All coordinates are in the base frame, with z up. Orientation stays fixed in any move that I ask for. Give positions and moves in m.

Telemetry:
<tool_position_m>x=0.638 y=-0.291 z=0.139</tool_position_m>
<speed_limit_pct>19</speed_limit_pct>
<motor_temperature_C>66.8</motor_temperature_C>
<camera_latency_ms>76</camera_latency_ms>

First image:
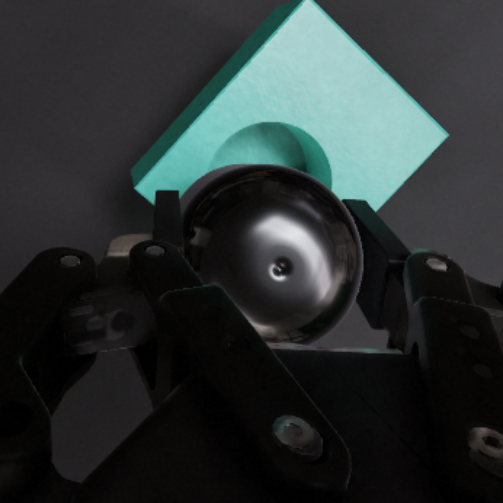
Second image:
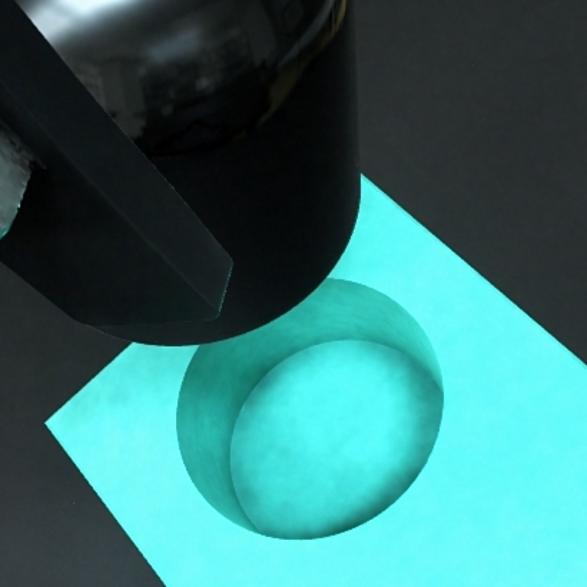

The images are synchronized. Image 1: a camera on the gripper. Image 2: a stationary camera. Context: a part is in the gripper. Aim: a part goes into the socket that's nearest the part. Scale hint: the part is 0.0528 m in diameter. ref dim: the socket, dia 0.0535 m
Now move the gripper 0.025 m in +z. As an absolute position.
x=0.638 y=-0.291 z=0.164
